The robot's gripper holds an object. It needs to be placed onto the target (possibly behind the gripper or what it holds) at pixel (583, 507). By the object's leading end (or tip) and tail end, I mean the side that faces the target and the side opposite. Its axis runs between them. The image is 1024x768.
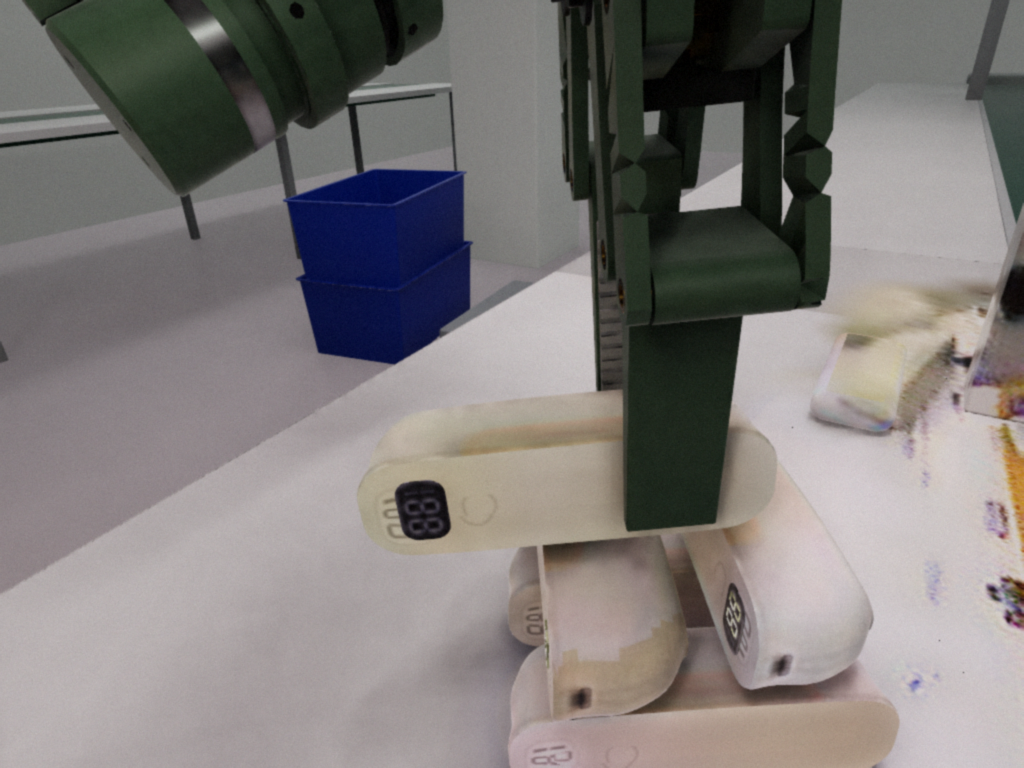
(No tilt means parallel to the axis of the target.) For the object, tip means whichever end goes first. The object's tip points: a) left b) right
b
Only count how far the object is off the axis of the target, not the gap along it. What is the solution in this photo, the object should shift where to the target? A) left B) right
B
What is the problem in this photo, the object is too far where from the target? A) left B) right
A
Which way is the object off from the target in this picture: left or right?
left
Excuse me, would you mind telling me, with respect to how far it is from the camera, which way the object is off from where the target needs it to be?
Too near the camera
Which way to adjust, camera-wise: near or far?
Far.
